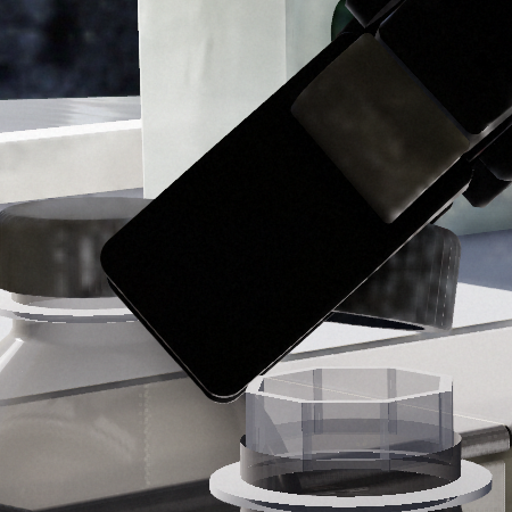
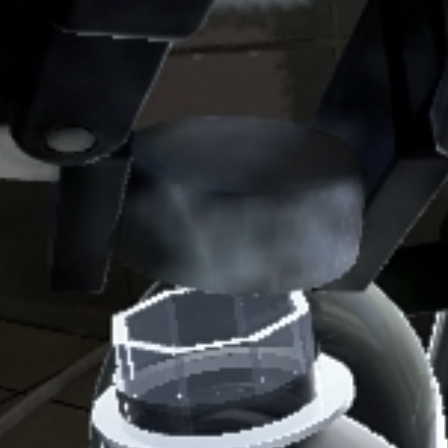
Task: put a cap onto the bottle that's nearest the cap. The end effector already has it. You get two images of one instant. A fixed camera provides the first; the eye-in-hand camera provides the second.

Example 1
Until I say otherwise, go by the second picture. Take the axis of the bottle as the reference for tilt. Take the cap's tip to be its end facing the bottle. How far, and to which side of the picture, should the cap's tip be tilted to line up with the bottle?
13° to the right

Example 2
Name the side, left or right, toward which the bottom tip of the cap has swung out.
left

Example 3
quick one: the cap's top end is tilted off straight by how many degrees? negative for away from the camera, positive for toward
+7°

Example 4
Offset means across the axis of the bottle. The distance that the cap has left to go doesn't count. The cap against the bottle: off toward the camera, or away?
away

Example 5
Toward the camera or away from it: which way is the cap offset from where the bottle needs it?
Away

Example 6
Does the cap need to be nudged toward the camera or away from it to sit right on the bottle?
Toward it

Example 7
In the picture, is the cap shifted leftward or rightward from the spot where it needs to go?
It's shifted rightward.

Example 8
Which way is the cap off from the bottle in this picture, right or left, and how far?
Right, 3.6 mm
